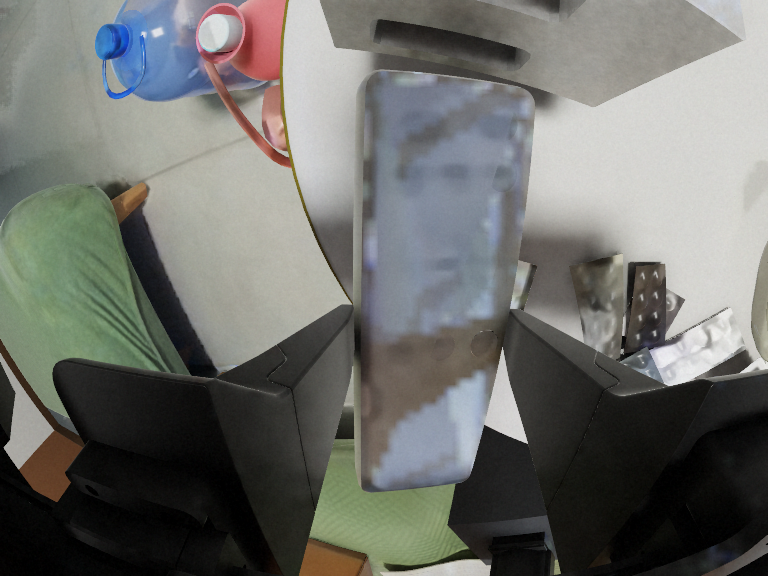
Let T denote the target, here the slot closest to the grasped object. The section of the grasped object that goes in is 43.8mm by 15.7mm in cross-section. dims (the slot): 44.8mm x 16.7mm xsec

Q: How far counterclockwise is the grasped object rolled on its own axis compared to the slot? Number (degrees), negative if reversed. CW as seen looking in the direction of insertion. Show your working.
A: Across its leading end, its midline runs from x=365, y=71 to x=521, y=89
Matched to the slot, that would run from x=365, y=73 to x=527, y=88
So it's rolled about 11° clockwise
So: -11
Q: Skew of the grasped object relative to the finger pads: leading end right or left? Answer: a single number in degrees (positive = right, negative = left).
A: 1
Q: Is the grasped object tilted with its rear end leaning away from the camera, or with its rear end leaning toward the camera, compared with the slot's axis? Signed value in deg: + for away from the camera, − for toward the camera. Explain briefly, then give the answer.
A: If it were straight, the grasped object would be seen about 68° from end-on
It's seen about 81° from end-on
Its rear end leans 81 - 68 = 13° away from the camera, so its leading end points toward the camera
So: 13
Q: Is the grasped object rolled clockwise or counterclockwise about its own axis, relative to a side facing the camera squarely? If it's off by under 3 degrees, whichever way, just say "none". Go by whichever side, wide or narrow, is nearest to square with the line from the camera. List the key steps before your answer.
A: Across its leading end, its midline runs from x=365, y=71 to x=521, y=89
Square to the camera, that would run from x=367, y=75 to x=529, y=87
So it's rolled about 18° clockwise
So: Clockwise
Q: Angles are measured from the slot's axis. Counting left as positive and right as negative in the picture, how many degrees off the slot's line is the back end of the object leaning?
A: -6°
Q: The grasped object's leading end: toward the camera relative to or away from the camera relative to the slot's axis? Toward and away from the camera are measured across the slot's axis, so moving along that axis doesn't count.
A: Toward
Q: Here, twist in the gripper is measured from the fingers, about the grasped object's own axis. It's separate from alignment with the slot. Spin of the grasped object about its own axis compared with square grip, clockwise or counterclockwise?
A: Clockwise
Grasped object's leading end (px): x=448, y=78
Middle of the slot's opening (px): x=448, y=44
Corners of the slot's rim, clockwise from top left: x=367, y=17, x=535, y=53, x=516, y=73, x=370, y=43
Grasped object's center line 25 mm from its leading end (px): x=443, y=176
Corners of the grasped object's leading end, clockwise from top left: x=368, y=66, x=534, y=87, x=509, y=91, x=362, y=75
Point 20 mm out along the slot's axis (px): x=438, y=107
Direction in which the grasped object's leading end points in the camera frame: [0.04, -0.92, -0.39]
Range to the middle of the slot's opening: 11.3 cm
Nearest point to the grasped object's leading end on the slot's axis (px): x=441, y=90
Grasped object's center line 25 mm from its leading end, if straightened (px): x=432, y=174
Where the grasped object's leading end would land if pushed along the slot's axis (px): x=456, y=28
